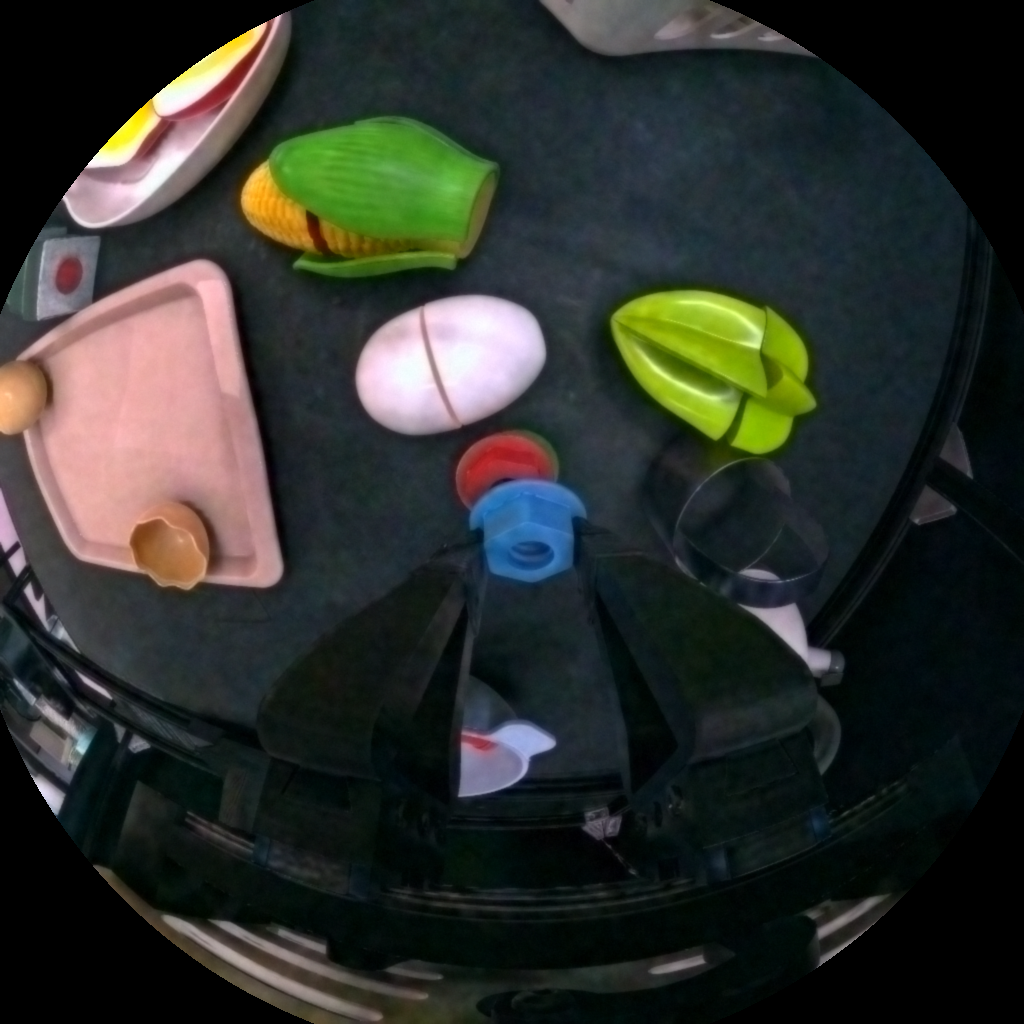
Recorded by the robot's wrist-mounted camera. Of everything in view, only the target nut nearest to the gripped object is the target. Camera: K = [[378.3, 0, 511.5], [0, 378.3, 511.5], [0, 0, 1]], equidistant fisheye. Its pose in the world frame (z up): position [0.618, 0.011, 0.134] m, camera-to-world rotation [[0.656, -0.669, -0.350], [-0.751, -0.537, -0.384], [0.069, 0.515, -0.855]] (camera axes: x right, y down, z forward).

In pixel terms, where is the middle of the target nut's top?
x=507, y=496
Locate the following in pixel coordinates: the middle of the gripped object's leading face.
x=527, y=521
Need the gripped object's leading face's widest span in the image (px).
117
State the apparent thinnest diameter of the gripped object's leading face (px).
80
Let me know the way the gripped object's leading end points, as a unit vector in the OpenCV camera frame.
[-0.02, -0.72, 0.70]
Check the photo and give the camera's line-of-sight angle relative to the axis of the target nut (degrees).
29
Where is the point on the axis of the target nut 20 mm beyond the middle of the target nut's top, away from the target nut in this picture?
x=512, y=531
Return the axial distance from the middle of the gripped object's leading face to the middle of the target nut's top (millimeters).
12
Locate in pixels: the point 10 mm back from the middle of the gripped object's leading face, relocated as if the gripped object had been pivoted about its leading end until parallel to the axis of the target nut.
x=531, y=540
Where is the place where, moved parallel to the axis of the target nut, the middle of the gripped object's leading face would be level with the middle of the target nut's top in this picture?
x=523, y=500
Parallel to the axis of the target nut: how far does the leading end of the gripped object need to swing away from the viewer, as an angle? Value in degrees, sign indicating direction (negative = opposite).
+14
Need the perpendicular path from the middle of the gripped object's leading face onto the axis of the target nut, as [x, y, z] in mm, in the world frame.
[-2.3, 4.9, 0.0]
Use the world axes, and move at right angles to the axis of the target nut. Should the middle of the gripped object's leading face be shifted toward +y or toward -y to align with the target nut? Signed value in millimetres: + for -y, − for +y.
-5
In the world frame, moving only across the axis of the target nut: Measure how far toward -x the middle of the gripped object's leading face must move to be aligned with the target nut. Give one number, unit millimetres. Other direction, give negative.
+2
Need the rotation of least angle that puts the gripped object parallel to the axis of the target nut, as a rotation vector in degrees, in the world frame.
[-8, 13, 0]
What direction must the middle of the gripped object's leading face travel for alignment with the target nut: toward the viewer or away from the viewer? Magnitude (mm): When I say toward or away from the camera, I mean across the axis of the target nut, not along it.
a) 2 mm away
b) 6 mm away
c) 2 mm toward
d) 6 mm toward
c
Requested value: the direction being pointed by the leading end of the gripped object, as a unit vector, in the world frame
[0.22, 0.13, -0.97]
